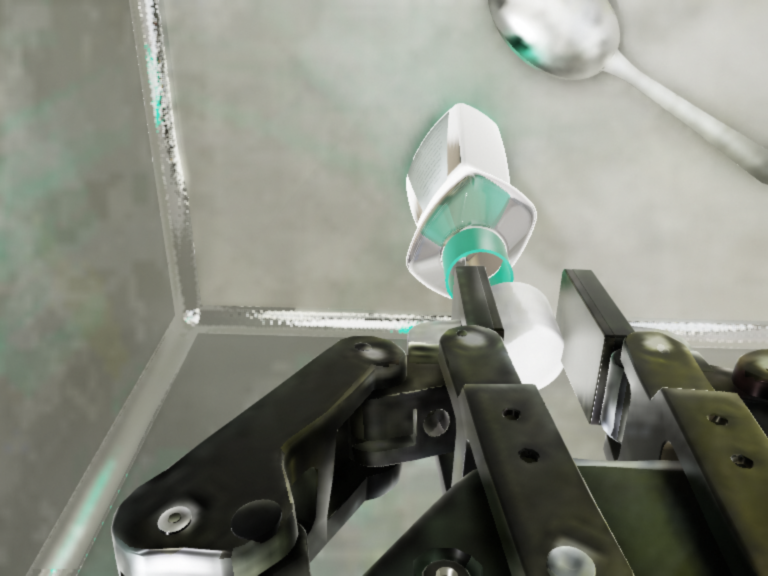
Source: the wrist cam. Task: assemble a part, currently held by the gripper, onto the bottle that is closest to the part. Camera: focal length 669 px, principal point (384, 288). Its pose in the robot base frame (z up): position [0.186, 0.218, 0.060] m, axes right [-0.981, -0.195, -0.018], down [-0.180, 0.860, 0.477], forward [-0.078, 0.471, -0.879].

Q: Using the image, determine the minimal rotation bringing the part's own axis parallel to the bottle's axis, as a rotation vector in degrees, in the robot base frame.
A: [4, 4, 0]

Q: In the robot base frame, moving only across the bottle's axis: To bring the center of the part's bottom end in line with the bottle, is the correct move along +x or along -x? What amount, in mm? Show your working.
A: Move right ≈ -4.9 mm, along [-0.88, -0.47, 0.00]
Move to the far side ≈ -1.7 mm, along [-0.47, 0.88, 0.00]
x: -4.9 × -0.88 + -1.7 × -0.47 = 5.1 mm
So: 5.1 mm +x

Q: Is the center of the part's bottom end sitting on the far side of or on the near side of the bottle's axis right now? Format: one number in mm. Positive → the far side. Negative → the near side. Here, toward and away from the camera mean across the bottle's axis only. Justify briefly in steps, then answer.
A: Leading end at (507, 318), bottle at (479, 280)
Gap along the axis ≈ 21.2 mm
Pushed straight on, it lands at (496, 281)
Its miss has a component of 5.1 px to the far side
Scale that way ≈ 2.96 px/mm
Offset = 5.1 / 2.96 = 1.7 mm
So: 1.7

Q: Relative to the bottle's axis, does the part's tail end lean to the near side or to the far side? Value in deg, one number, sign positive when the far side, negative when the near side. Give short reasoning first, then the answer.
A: Leading end at (507, 318)
10 mm back along its center line: (514, 341)
If it were straight, that would be at (512, 338)
The difference has a component of 3.1 px to the far side
At about 3.27 px/mm, that's 3.1 / 3.27 = 0.9 mm
Its tail end leans asin(0.9 / 10) = 5° that way, so its leading end points to the near side
So: 5

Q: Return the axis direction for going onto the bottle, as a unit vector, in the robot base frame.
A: [0.00, 0.00, -1.00]

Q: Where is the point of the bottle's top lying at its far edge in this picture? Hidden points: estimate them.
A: (486, 308)

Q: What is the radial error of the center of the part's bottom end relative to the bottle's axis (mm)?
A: 5.2
